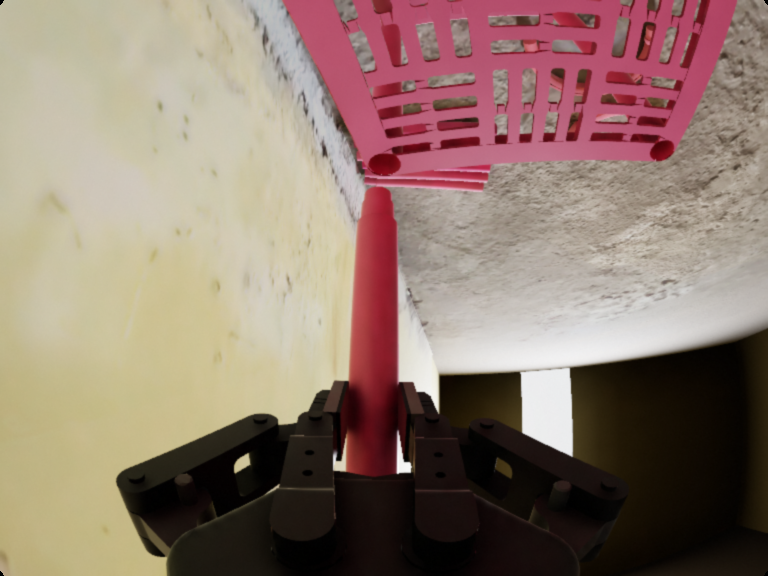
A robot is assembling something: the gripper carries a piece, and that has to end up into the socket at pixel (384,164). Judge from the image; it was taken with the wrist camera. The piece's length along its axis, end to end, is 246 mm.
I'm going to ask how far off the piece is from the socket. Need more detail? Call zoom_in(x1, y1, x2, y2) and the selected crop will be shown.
zoom_in(270, 120, 460, 310)
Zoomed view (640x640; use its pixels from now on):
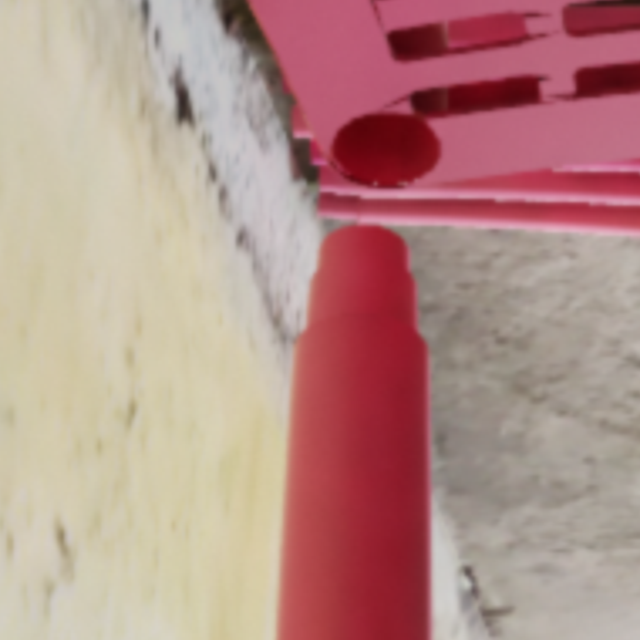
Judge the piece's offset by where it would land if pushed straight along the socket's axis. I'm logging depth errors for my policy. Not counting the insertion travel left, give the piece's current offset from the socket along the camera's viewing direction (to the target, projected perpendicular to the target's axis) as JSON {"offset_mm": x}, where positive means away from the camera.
{"offset_mm": 9.5}
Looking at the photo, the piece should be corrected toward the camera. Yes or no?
Yes
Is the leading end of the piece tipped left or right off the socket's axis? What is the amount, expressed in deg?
Left, 0.8°
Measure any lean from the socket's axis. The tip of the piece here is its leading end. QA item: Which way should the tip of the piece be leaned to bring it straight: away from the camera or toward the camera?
The tip should be leaned 5.2° toward the camera.
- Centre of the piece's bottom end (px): (363, 255)
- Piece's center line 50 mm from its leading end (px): (357, 476)
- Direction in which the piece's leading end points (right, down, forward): [0.01, -0.90, 0.44]
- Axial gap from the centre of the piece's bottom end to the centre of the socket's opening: 19.8 mm
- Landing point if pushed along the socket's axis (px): (367, 179)
